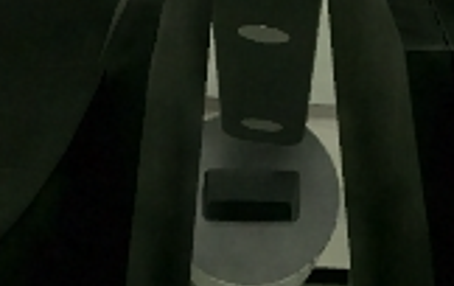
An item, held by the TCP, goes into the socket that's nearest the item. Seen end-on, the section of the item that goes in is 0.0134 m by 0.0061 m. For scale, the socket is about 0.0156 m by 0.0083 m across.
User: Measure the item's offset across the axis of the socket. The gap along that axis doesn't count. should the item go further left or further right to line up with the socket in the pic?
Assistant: further left
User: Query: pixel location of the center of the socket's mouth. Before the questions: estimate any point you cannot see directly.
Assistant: (251, 195)
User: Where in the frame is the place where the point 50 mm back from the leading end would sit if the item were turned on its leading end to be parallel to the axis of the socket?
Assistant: (272, 55)
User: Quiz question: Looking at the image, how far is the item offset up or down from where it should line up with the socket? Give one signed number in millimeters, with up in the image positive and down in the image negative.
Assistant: +11 mm
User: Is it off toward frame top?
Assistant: Yes
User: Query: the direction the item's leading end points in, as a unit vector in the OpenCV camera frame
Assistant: [-0.04, 0.40, 0.91]
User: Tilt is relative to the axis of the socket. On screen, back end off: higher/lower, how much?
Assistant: Higher, 3.3°
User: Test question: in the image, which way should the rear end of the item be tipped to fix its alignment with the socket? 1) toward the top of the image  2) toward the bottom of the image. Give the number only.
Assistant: 2
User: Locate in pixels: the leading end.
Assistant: (264, 127)
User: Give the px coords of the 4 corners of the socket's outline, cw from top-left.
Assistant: (203, 168), (301, 170), (300, 223), (201, 221)
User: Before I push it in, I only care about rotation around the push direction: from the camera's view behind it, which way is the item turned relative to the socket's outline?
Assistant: Clockwise
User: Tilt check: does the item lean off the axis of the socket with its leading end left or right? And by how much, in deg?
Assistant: right, 0.7°
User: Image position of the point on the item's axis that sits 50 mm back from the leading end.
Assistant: (268, 33)
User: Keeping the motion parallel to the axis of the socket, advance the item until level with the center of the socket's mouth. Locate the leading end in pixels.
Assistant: (264, 129)
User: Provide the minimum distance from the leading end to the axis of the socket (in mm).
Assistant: 11 mm
